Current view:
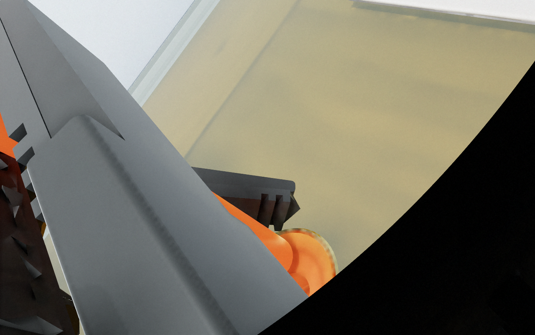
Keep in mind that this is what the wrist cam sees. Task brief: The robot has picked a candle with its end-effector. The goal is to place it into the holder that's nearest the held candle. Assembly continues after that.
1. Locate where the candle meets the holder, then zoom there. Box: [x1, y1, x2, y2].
[170, 85, 420, 335]
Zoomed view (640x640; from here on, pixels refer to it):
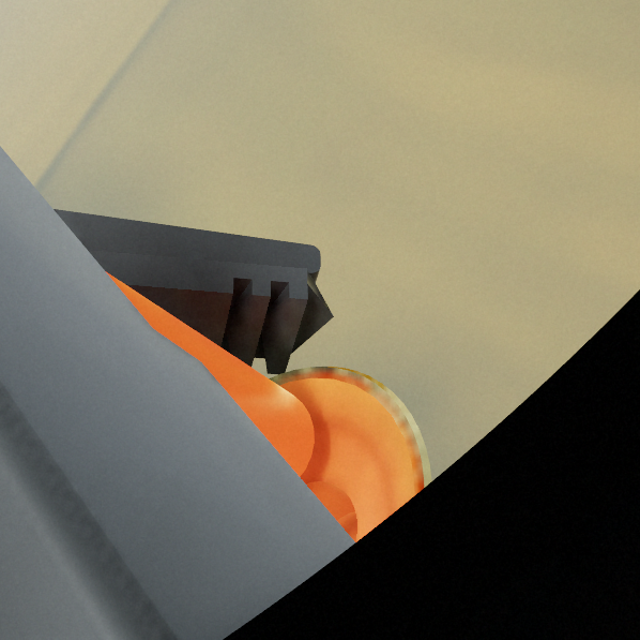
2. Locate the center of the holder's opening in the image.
[279, 522]
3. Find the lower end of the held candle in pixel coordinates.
[267, 444]
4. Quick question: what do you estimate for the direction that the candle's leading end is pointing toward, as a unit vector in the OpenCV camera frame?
[0.43, 0.38, 0.82]
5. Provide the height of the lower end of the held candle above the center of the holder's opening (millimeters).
1.9 mm
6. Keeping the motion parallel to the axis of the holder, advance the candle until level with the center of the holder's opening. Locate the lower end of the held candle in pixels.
[278, 451]
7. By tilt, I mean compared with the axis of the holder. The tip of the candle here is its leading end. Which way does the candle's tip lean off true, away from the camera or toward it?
Away
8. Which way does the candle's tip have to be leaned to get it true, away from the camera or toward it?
Toward
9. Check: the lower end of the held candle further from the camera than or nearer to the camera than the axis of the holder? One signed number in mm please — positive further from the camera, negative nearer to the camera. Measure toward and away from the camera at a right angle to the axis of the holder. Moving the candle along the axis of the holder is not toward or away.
+5.1
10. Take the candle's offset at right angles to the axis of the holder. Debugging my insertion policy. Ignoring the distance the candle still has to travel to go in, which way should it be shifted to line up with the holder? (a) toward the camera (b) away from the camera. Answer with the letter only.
a
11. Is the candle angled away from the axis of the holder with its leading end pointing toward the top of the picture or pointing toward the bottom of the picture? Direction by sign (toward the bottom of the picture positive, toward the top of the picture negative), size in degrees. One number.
-1
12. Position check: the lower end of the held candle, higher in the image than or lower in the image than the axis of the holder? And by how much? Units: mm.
Higher, 6.2 mm
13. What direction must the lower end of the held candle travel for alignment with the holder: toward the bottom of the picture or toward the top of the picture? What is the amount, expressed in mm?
Down, 6.2 mm
